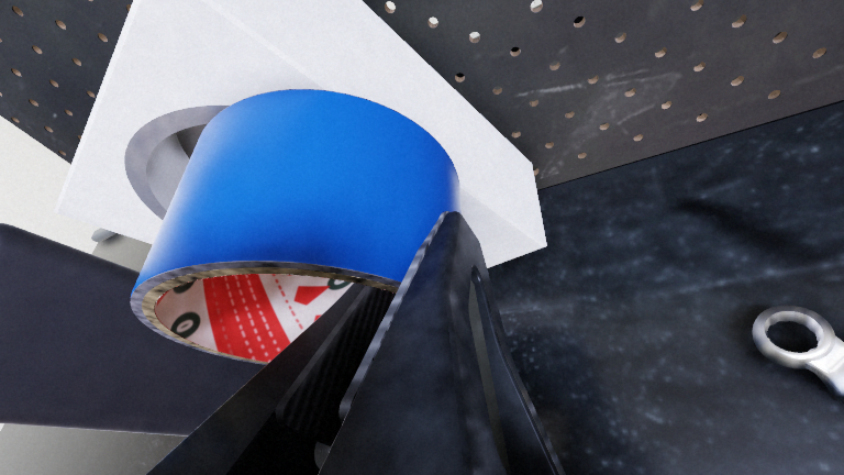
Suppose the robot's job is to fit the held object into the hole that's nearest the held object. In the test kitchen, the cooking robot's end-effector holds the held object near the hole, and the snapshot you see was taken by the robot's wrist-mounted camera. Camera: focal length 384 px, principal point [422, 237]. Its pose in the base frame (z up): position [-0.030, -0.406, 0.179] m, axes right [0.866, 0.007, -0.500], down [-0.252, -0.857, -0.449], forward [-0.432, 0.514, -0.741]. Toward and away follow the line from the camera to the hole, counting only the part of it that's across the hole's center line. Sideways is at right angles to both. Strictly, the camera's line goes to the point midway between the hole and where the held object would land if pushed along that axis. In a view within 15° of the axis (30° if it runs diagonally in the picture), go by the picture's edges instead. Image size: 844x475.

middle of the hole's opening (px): [281, 211]
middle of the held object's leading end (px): [335, 194]
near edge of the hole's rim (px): [289, 129]
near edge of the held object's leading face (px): [363, 97]
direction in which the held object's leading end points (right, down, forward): [0.00, -0.85, 0.53]
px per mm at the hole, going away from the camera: 1.5
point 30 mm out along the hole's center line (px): [263, 286]
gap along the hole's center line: 0.002 m
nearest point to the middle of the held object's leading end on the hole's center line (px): [279, 215]
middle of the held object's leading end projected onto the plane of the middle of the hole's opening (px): [336, 189]
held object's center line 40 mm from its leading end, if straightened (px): [317, 308]

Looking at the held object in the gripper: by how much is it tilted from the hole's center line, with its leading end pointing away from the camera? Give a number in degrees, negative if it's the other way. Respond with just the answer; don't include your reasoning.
1

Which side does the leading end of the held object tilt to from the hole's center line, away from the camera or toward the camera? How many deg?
away, 1 degree

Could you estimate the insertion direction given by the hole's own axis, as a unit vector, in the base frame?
[0.00, 1.00, 0.00]

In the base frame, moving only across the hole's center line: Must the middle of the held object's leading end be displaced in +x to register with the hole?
no

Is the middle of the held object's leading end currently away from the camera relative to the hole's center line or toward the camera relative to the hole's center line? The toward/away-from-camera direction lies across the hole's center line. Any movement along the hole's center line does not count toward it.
toward

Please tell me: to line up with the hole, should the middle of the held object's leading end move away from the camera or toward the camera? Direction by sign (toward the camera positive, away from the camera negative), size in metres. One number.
-0.020

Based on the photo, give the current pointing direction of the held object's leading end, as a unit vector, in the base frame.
[-0.01, 1.00, -0.01]

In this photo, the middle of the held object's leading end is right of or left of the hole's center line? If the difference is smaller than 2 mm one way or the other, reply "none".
right

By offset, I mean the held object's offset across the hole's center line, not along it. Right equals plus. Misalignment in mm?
17 mm

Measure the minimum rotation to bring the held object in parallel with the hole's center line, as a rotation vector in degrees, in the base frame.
[1, 0, -1]
